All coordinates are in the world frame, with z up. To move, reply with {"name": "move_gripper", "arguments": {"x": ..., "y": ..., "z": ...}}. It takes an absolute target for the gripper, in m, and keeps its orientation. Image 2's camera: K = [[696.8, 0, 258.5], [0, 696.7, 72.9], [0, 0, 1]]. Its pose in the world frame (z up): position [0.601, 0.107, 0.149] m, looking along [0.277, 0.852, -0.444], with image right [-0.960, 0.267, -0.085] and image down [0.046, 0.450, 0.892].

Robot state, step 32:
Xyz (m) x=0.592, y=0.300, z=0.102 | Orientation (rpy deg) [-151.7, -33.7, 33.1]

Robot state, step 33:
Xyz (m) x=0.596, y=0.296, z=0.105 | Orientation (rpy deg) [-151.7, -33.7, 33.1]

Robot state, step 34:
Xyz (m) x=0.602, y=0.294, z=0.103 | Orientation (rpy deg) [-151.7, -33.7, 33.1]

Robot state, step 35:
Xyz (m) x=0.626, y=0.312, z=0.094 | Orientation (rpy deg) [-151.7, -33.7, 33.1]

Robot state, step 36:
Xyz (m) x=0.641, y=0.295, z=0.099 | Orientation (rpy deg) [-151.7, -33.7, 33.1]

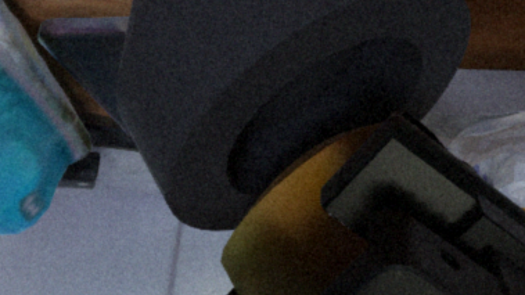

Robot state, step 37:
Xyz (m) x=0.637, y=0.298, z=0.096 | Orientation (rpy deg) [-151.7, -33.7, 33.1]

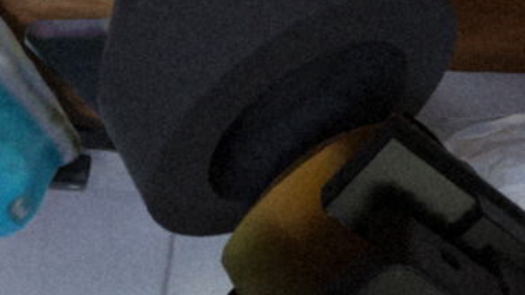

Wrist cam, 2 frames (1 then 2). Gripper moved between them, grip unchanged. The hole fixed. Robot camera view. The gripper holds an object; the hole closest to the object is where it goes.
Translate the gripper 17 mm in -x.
{"name": "move_gripper", "arguments": {"x": 0.620, "y": 0.298, "z": 0.096}}
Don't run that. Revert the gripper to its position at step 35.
{"name": "move_gripper", "arguments": {"x": 0.626, "y": 0.312, "z": 0.094}}
